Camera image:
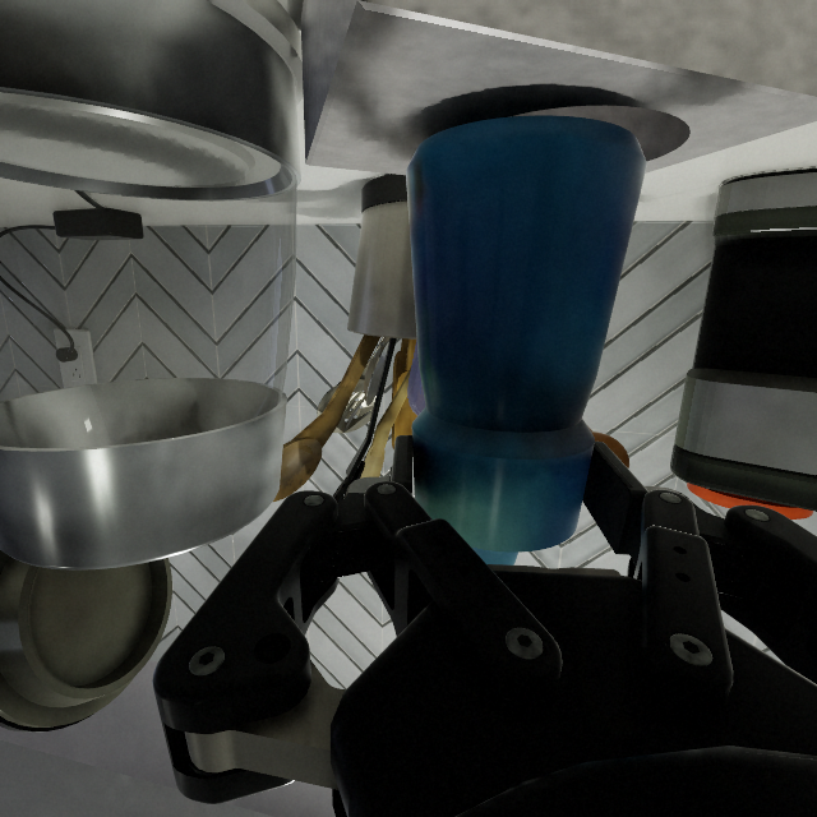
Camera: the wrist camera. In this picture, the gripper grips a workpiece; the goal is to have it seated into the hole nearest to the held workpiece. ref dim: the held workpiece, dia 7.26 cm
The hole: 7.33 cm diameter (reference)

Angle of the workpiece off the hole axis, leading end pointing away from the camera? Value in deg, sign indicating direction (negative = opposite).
0.0
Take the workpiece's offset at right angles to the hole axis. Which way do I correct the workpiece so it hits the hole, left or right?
right
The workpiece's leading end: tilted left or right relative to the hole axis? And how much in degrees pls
0.1° right
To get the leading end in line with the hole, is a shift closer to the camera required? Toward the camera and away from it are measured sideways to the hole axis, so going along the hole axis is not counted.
no
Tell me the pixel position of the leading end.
[521, 155]
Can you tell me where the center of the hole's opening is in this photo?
[564, 148]
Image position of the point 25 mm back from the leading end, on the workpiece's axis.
[514, 239]
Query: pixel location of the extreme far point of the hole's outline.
[558, 175]
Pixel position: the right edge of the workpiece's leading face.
[639, 149]
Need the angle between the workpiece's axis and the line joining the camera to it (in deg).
75.2
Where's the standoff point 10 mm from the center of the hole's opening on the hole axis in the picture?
[561, 181]
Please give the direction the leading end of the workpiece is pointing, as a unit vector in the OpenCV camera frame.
[0.02, -0.97, -0.25]
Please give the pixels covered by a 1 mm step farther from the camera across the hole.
0.9
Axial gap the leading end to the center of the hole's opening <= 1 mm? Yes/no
no
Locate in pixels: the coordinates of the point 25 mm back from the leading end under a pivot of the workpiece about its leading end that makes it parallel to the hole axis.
[514, 239]
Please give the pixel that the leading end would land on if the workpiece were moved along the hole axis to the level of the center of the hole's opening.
[522, 135]
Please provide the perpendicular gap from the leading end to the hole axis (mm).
21.2
